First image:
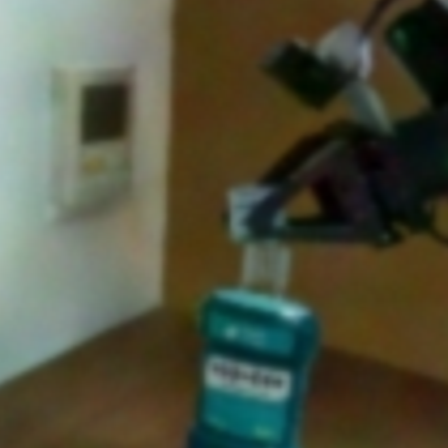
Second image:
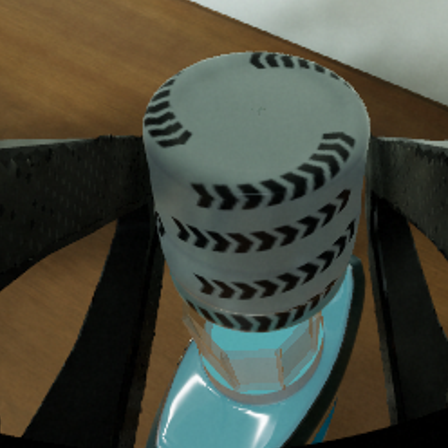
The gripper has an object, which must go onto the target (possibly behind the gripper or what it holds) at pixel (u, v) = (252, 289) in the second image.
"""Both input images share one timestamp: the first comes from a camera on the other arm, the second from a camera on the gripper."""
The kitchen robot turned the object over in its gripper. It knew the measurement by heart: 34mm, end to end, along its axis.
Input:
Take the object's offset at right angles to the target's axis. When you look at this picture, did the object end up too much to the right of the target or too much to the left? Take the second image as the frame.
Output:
right
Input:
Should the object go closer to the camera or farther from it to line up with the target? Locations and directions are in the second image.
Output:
Closer
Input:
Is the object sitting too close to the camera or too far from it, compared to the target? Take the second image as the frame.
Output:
Too far
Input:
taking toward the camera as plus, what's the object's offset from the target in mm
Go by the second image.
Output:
-5 mm
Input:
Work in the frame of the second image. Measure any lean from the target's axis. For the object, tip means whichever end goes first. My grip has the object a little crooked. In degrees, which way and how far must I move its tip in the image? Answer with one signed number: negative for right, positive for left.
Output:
-5°
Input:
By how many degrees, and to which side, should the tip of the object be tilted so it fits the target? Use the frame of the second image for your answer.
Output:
5° to the right
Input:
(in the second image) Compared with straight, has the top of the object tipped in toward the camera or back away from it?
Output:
It has tipped 8 degrees back away from the camera.
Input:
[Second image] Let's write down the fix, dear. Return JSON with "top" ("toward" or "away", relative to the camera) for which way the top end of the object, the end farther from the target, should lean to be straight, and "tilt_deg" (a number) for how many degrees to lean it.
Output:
{"top": "toward", "tilt_deg": 8}
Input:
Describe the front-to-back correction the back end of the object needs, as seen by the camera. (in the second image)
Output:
Leaning toward the camera
